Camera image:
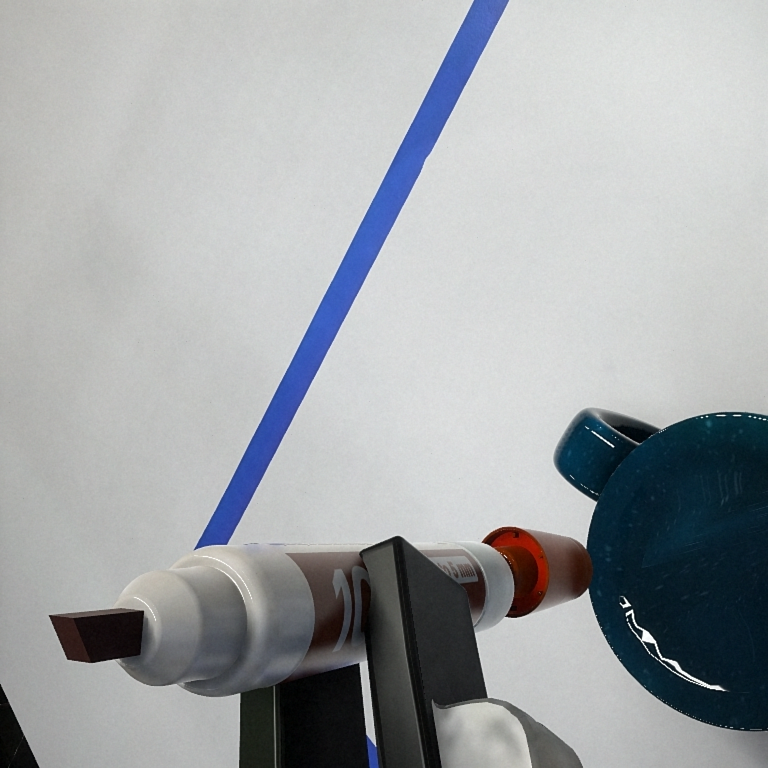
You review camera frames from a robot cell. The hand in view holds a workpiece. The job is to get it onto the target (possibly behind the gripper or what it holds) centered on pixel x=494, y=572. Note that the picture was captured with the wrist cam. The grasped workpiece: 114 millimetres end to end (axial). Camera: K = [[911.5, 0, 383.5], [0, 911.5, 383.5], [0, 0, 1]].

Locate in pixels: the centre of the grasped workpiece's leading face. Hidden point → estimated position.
[472, 586]
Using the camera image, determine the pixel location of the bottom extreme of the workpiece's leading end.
[476, 631]
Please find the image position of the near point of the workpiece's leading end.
[514, 583]
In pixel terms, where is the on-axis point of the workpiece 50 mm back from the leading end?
[363, 600]
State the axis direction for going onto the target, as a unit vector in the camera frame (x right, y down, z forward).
[0.66, 0.12, 0.74]
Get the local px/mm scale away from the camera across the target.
4.0
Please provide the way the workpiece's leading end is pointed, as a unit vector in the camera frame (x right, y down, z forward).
[0.42, 0.15, 0.89]
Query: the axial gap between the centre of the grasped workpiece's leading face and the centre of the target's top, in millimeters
4.0 mm
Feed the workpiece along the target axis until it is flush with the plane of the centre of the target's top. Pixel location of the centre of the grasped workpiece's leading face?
[483, 585]
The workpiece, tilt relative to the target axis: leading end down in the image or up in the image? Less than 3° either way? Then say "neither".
neither
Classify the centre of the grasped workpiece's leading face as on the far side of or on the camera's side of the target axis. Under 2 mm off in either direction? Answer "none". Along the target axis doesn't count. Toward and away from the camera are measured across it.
Far side
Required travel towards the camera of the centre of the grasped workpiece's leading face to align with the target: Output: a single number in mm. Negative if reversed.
+3.1
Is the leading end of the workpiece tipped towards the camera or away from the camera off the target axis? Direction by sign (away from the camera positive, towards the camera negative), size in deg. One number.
+17
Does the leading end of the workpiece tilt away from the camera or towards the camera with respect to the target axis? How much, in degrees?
Away, 17°
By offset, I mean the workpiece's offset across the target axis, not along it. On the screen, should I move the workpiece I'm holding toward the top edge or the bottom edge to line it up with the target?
top
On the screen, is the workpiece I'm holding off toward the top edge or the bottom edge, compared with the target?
bottom
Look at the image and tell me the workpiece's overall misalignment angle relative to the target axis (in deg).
17°
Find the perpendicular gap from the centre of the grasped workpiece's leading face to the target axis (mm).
3.9 mm
